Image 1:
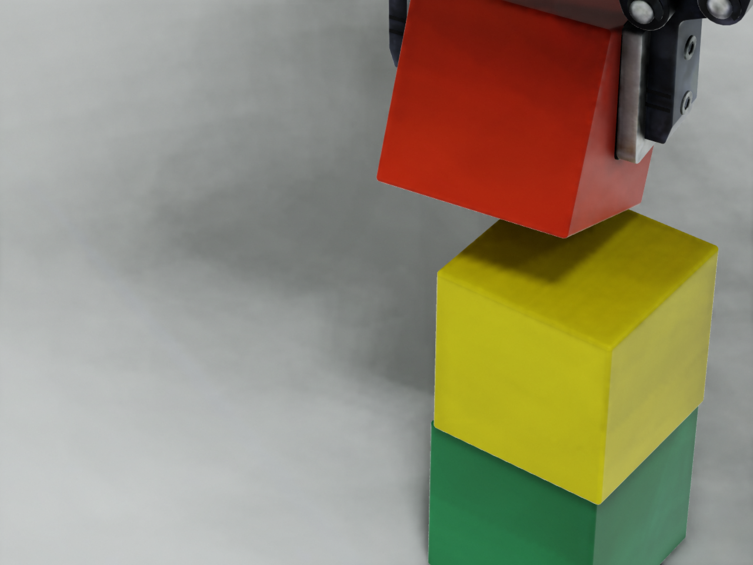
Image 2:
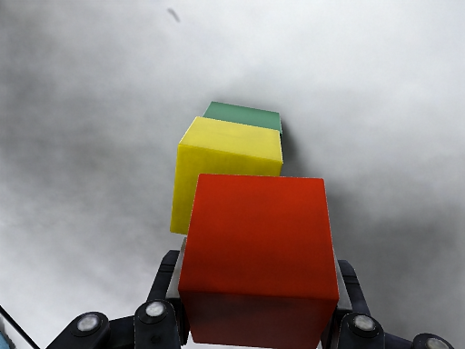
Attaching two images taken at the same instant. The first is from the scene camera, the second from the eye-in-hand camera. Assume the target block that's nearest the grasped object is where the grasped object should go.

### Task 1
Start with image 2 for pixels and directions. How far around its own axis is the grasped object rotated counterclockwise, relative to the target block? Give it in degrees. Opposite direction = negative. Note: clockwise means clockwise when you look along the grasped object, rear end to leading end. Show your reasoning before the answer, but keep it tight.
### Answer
Across its leading end, its midline runs from (203, 209) to (314, 215)
Matched to the target block, that would run from (203, 205) to (313, 219)
So it's rolled about 8° counterclockwise
Answer: 8
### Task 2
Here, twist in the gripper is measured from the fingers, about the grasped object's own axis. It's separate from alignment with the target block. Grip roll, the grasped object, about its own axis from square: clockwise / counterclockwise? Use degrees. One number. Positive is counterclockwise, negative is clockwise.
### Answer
1
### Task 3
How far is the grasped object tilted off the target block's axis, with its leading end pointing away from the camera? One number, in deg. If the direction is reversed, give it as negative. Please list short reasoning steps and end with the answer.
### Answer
If it were straight, the grasped object would be seen about 30° from end-on
It's seen about 53° from end-on
Its rear end leans 53 - 30 = 23° away from the camera, so its leading end points towards the camera
Answer: -23
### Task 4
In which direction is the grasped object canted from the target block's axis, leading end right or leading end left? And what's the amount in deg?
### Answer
3 deg left
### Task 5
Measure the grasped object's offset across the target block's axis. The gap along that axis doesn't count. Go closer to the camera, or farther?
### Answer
Farther.
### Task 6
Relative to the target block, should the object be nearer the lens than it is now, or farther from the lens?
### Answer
Farther
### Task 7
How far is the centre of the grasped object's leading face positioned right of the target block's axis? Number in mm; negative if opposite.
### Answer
17.2
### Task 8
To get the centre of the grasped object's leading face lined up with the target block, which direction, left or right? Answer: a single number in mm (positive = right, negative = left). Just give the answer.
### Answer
-17.2
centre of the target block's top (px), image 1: (578, 258)
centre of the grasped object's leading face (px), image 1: (510, 193)
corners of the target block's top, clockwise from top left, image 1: (434, 271), (549, 173), (721, 245), (610, 349)
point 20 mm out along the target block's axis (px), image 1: (582, 190)
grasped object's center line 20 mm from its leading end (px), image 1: (527, 112)
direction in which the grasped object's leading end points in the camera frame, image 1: [-0.18, 0.94, 0.29]
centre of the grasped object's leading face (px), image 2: (258, 212)
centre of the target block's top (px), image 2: (222, 199)
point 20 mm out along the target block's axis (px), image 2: (218, 221)
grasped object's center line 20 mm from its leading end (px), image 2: (257, 252)
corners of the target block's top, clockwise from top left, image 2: (177, 143), (284, 162), (263, 249), (168, 233)
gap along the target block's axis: 14.6 mm
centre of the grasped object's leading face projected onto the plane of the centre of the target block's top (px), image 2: (259, 196)
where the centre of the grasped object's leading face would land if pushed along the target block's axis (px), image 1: (508, 242)
